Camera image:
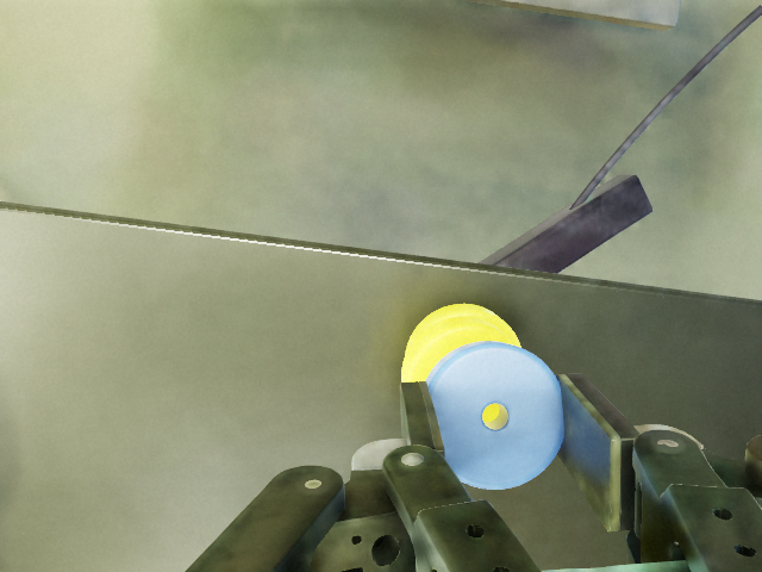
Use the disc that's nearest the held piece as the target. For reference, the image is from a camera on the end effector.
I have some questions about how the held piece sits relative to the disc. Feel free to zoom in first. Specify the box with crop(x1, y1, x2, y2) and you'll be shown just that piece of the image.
crop(360, 280, 590, 510)
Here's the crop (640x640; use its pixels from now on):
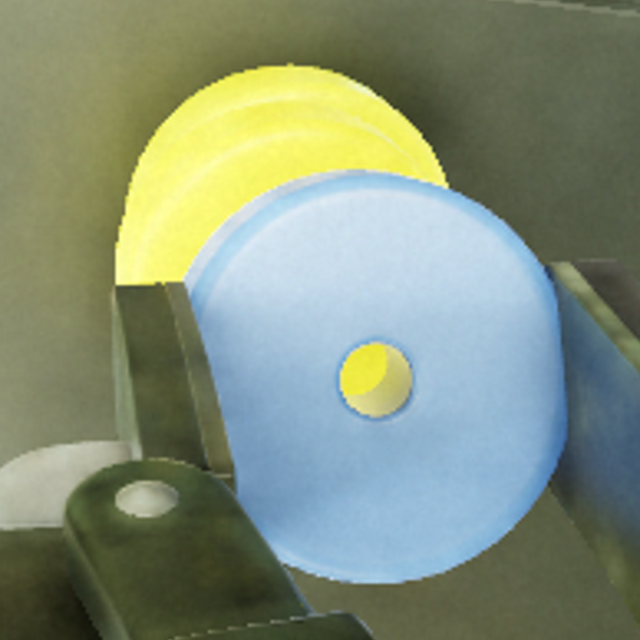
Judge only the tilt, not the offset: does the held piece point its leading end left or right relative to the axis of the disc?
Right
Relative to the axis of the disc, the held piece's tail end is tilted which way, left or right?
Left
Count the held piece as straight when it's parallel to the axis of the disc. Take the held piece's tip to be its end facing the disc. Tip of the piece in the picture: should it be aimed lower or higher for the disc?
higher
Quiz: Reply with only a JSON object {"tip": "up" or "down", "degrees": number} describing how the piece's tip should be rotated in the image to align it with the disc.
{"tip": "up", "degrees": 13}
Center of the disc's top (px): (299, 291)
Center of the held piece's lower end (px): (353, 361)
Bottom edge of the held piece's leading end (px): (355, 555)
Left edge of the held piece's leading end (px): (162, 367)
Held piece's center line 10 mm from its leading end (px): (375, 379)
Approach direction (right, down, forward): [-0.12, -0.20, 0.97]
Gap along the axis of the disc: 19 mm
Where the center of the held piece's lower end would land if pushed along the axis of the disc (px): (302, 290)
